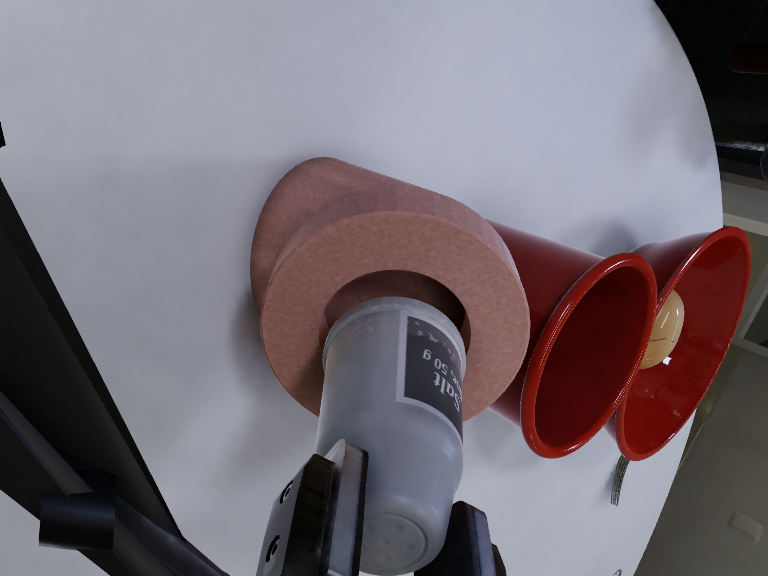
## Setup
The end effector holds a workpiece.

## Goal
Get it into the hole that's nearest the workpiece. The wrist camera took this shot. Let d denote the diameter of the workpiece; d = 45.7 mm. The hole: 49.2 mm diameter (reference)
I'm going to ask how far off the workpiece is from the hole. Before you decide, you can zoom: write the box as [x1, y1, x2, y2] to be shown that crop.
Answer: [170, 146, 600, 576]
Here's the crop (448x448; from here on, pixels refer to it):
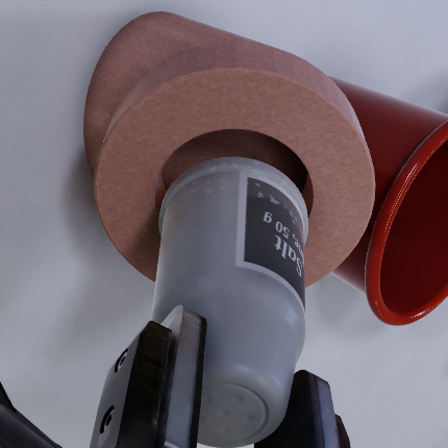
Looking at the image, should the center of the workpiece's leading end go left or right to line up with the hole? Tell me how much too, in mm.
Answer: Left, 0.1 mm
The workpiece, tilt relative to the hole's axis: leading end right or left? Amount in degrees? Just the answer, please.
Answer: Right, 1°
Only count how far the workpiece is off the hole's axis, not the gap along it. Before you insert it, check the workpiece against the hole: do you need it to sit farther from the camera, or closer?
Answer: Closer
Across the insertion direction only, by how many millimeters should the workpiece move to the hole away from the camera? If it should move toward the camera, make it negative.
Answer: -6.1 mm
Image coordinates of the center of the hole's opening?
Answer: (233, 199)
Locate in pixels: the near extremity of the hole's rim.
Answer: (234, 128)
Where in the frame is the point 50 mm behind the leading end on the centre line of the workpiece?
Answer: (227, 337)
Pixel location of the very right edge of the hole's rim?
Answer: (313, 200)
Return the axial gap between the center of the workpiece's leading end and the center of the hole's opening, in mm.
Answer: 1.6 mm
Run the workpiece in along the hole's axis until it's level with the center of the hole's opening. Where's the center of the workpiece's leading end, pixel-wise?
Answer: (233, 215)
